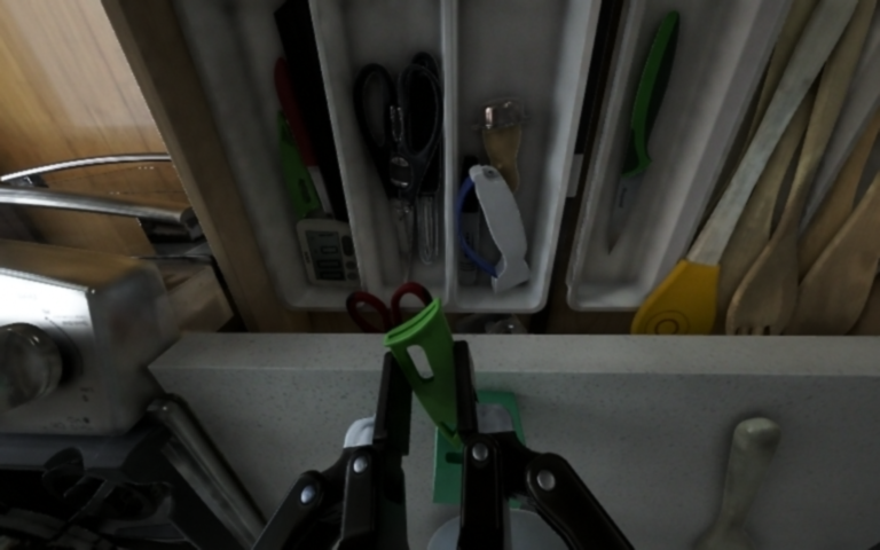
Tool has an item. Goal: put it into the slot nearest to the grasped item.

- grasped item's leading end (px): (458, 446)
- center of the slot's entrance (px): (458, 458)
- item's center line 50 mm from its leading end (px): (442, 393)
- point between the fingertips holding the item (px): (430, 354)
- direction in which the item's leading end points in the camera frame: [0.19, 0.83, 0.53]
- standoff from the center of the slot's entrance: 8 mm
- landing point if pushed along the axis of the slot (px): (457, 453)
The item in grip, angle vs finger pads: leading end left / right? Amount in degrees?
left, 5°
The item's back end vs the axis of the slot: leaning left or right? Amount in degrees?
left, 13°
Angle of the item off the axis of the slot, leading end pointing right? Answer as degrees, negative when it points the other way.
+13
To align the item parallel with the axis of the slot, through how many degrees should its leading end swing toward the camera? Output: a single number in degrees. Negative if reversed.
+6
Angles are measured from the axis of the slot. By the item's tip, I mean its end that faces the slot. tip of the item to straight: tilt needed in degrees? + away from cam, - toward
-6°
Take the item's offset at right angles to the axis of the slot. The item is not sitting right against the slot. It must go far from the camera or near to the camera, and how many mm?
Near to the camera, by 2 mm.
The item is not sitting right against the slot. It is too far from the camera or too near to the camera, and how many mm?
Too far from the camera, by 2 mm.
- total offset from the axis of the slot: 3 mm
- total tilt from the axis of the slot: 14°
